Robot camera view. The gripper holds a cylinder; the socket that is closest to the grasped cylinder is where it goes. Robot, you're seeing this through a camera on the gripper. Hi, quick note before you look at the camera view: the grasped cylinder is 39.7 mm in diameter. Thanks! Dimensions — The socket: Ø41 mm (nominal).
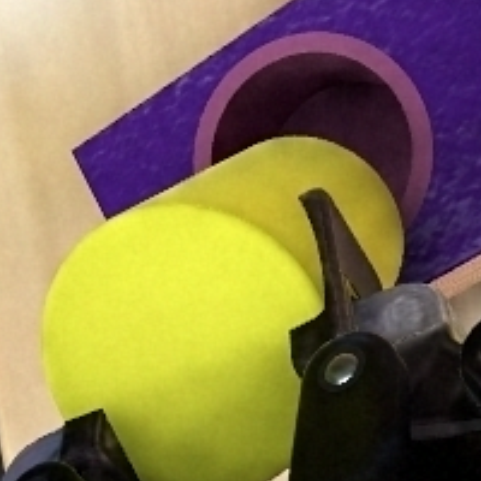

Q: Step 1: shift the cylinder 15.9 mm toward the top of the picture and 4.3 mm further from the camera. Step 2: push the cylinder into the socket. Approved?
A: Not yet. Tilt the cylinder's back end 12° toward the top of the picture and 9° further from the camera, pivoting on its leading end. Then make that move, and guide it straight in.
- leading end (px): (299,239)
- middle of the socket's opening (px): (308,156)
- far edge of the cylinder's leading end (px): (199,218)
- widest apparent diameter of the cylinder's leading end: 209 px
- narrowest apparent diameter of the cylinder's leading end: 200 px
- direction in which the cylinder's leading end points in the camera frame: [0.27, -0.23, 0.93]
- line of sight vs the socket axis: 18°
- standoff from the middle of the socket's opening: 6.2 mm
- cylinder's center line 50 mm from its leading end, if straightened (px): (197,226)
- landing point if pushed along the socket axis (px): (308,240)
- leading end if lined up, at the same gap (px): (298,153)
